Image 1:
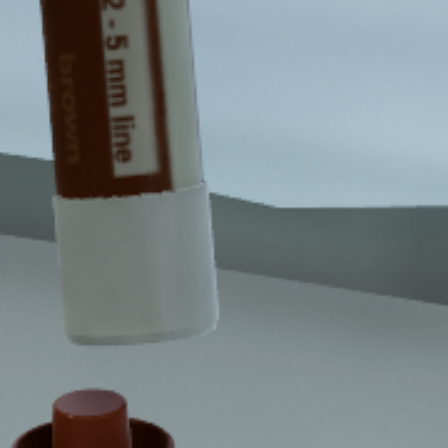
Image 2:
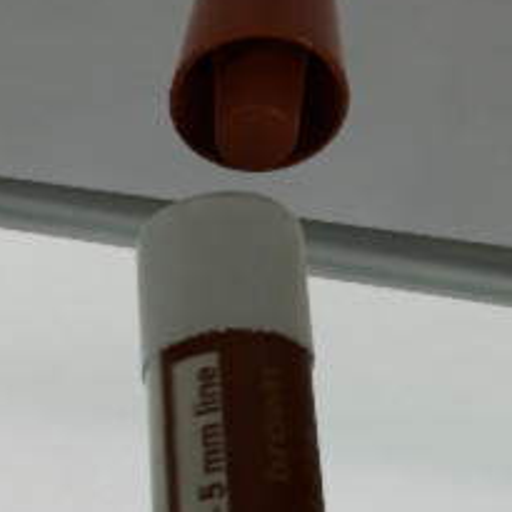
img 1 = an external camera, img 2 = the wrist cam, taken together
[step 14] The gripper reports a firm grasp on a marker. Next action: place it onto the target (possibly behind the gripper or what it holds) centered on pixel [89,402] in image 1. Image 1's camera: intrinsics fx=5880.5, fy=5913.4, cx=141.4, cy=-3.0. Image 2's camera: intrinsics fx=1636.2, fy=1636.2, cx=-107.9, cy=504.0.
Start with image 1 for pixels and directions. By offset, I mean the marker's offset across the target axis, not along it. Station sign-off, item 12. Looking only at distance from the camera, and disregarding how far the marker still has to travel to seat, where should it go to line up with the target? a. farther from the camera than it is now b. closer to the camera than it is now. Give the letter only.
b
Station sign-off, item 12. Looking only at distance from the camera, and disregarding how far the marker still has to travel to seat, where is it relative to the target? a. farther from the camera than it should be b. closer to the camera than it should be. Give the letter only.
a
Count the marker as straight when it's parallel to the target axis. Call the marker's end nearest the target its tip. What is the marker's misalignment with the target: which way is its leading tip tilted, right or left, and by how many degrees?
Right, 2 degrees
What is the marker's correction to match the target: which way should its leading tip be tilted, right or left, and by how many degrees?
Left, 2 degrees
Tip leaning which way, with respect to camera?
Toward the camera.
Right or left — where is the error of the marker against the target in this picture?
Right
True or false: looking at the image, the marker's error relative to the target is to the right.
True
